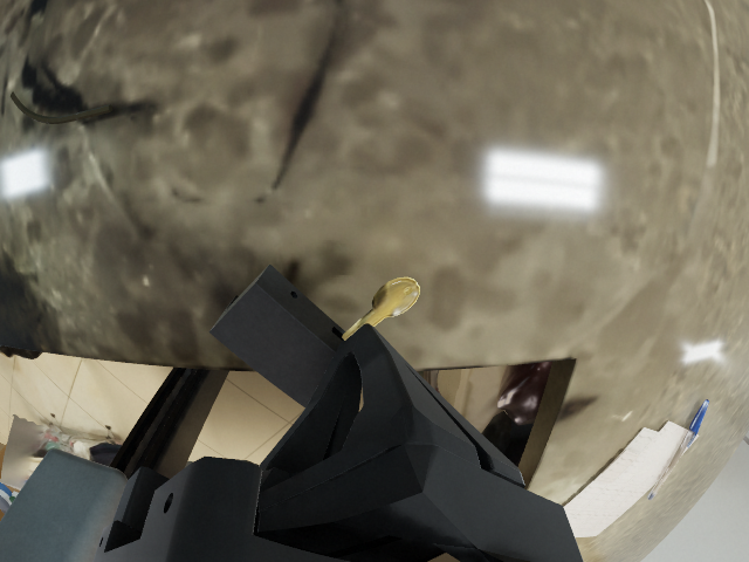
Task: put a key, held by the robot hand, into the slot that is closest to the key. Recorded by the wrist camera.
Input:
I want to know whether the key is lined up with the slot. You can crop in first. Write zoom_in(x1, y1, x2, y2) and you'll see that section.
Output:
zoom_in(280, 230, 450, 400)
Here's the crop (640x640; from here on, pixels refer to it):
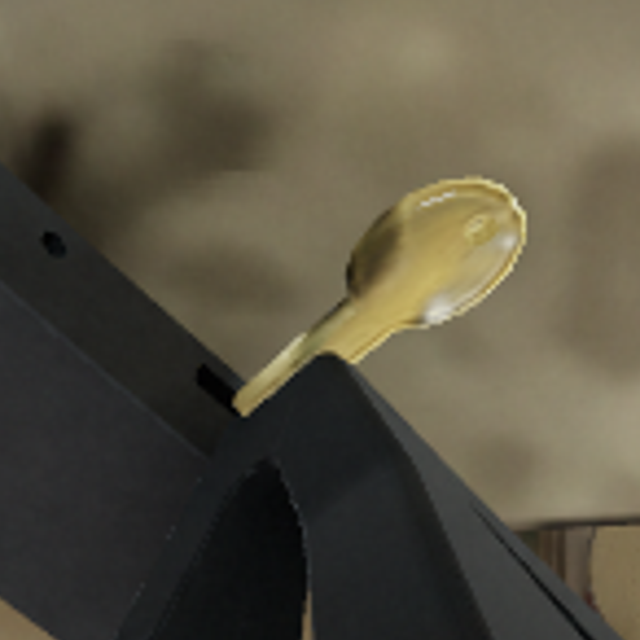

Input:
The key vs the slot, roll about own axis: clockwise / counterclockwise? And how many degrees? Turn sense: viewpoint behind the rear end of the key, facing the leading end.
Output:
counterclockwise, 32.2 degrees

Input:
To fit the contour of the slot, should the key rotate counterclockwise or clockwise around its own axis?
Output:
clockwise

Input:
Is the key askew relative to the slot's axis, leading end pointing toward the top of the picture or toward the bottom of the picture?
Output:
down

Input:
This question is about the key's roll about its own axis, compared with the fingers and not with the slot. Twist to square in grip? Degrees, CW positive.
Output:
+25.5°

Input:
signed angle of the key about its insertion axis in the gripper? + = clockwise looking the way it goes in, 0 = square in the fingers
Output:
-25.5°

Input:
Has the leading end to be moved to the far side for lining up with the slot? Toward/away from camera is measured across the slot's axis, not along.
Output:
yes

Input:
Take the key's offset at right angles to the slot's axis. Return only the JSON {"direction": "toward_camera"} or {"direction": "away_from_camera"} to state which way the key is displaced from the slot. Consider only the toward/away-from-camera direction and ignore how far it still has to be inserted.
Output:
{"direction": "toward_camera"}

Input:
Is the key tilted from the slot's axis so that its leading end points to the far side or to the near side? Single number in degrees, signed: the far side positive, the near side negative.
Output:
-9.2
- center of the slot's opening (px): (247, 414)
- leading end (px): (252, 415)
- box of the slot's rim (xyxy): [192, 359, 299, 467]
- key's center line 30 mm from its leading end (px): (471, 224)
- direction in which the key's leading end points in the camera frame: [-0.71, 0.65, 0.27]
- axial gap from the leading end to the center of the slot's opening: 4.0 mm
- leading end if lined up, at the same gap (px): (273, 396)
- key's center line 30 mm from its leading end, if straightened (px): (478, 259)
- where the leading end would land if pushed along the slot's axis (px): (225, 433)
